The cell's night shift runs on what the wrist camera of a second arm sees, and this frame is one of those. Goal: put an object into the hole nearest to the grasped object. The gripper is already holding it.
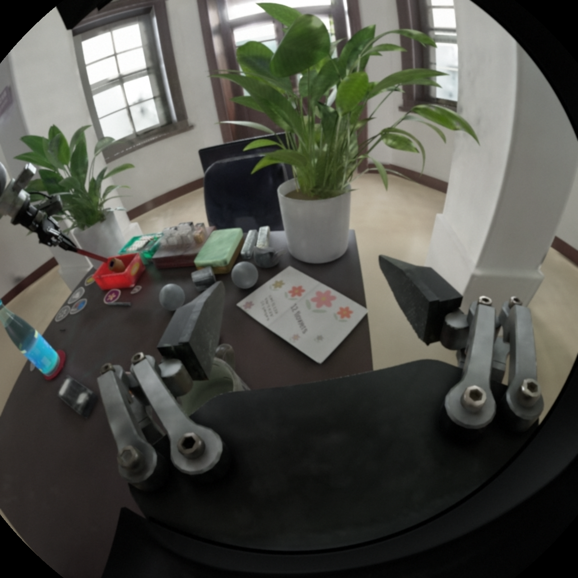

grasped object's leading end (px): (106, 260)
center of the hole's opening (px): (111, 264)
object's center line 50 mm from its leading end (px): (92, 255)
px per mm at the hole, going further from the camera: 0.2
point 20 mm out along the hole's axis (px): (106, 261)
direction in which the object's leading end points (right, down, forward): [0.34, 0.19, 0.92]

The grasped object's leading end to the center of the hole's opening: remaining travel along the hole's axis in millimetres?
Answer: Unclear at this size: probably 0 to 51 mm. A closer look would settle it.
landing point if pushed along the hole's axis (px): (111, 262)

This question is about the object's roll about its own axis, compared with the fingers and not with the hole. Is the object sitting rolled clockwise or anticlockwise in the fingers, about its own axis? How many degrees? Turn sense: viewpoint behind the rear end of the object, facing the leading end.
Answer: Unclear from this view: somewhere between 4° clockwise and 75° anticlockwise. A closer look or another angle would help.

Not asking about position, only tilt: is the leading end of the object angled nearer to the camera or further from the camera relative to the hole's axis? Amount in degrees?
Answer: nearer, 4°

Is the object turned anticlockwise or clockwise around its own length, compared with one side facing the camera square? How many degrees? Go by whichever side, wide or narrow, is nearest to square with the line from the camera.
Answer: Hard to tell from this view: somewhere between 11° clockwise and 68° anticlockwise. I'd look again from closer, or from another side.

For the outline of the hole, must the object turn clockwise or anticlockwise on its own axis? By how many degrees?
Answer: Hard to tell from this view: somewhere between 11° clockwise and 68° anticlockwise. I'd look again from closer, or from another side.

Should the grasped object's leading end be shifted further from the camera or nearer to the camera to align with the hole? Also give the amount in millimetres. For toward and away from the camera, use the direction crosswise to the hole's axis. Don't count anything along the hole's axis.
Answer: Can't tell exactly from this view: probably between 14.0 mm nearer and 10.0 mm further. A closer look or another angle would help.
